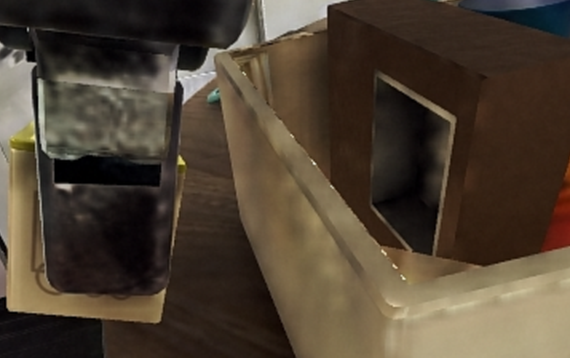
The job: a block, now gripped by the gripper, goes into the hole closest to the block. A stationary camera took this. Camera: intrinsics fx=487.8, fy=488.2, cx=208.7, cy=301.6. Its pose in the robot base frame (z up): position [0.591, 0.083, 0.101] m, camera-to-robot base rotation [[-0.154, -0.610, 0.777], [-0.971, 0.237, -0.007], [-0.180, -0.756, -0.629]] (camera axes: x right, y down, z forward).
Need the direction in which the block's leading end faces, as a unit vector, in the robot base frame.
[-0.02, -0.92, -0.39]
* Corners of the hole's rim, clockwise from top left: x=376, y=75, x=451, y=122, x=430, y=270, x=371, y=204

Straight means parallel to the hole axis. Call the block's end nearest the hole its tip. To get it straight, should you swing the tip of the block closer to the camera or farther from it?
closer

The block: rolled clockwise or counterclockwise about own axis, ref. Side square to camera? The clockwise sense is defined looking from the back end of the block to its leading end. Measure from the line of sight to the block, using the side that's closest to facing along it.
Clockwise
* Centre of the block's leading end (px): x=165, y=227

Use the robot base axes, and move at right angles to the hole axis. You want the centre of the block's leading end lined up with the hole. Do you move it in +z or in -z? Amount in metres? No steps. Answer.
-z, 0.0056 m
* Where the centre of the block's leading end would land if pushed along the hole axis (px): x=424, y=164
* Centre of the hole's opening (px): x=403, y=171

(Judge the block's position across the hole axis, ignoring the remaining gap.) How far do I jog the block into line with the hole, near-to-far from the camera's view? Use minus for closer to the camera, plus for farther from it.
+10.6 mm

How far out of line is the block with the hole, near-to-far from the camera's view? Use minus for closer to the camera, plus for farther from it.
-10.6 mm

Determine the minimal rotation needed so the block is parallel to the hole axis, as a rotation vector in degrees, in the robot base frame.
[-23, 0, 1]
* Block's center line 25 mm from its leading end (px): x=40, y=210

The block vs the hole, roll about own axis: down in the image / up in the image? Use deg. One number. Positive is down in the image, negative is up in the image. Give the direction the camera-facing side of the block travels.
-12

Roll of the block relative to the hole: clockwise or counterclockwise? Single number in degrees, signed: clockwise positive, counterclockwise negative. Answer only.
-12
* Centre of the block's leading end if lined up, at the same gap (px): x=168, y=228
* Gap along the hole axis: 0.0558 m
